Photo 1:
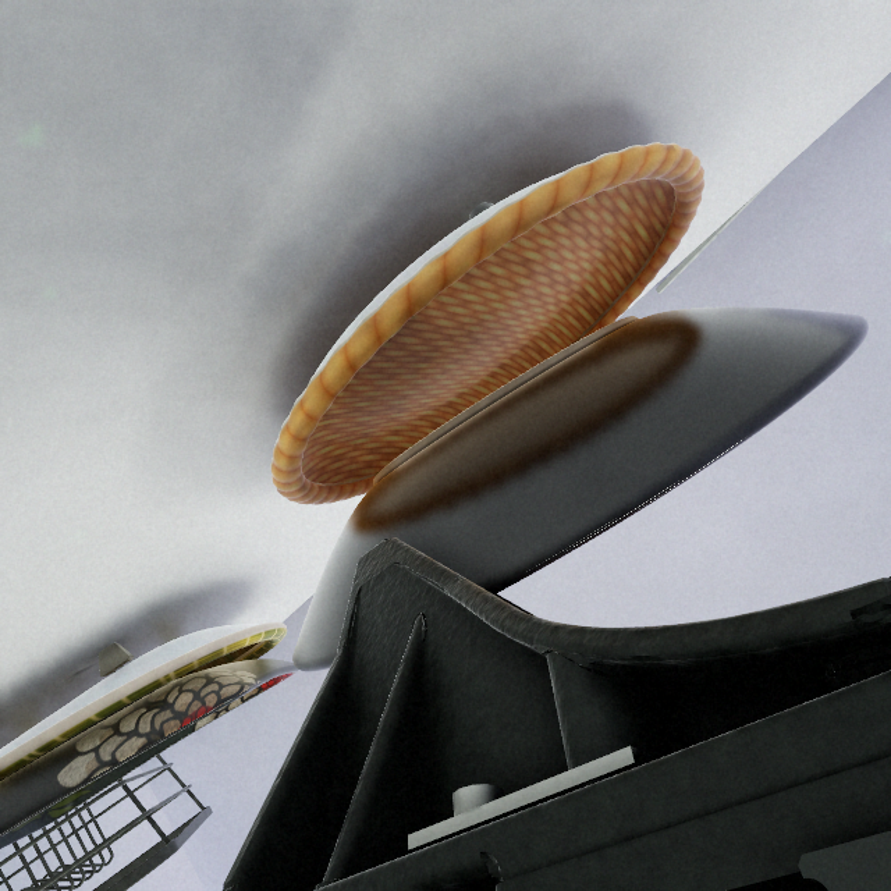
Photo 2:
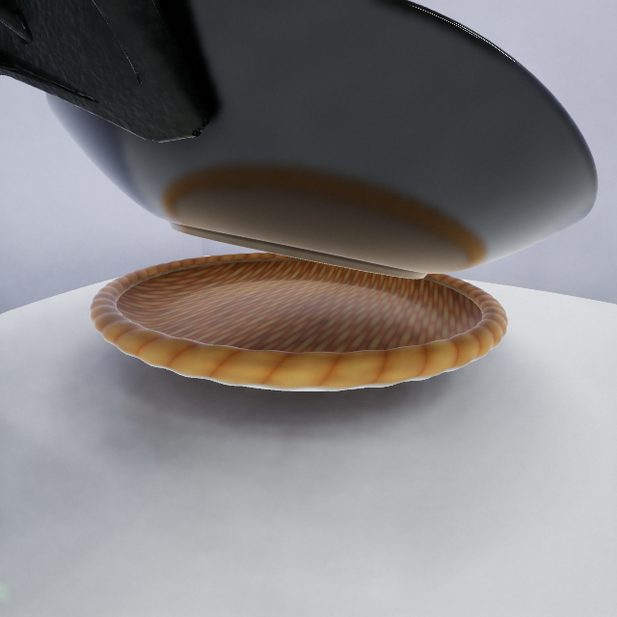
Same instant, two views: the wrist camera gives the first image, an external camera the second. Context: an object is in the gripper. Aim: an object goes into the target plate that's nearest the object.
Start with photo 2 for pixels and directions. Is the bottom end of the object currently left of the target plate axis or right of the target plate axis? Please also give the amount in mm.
left, 2 mm
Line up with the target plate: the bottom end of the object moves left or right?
right
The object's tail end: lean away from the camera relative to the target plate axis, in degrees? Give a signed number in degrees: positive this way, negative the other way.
+2.8
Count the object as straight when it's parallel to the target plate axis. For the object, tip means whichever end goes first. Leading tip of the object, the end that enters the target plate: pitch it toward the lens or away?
Away
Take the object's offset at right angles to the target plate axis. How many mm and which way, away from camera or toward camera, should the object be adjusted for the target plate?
12 mm away from the camera.
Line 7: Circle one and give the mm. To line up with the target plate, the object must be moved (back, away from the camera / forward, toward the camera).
Back, away from the camera, 12 mm
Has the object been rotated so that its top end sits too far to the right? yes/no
yes
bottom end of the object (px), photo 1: (500, 401)
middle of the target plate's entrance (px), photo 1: (497, 363)
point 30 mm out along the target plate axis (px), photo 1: (547, 428)
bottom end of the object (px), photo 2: (298, 247)
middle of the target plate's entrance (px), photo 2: (301, 275)
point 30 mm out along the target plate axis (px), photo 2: (304, 209)
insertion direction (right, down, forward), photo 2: [-0.04, 0.96, 0.29]
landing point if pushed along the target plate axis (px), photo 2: (297, 280)
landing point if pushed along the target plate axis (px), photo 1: (477, 370)
